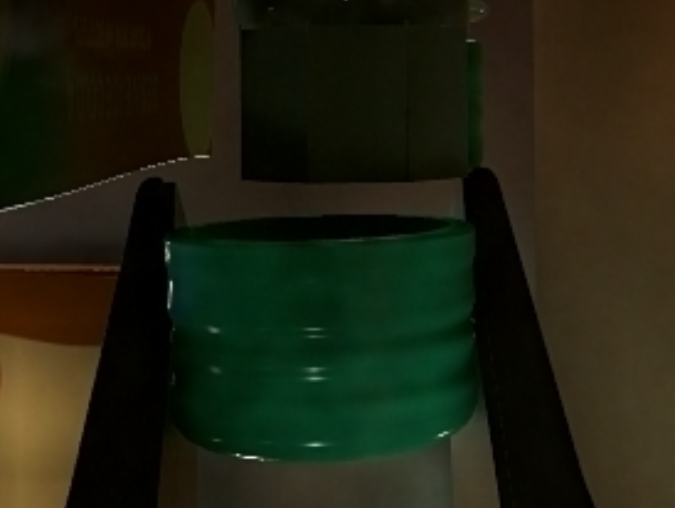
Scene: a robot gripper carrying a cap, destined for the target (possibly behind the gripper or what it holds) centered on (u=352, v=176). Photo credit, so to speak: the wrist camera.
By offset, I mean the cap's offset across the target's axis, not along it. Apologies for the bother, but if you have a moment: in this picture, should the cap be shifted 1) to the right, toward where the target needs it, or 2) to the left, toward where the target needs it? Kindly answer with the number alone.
1

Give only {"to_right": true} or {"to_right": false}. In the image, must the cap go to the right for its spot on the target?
{"to_right": true}

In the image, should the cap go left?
No
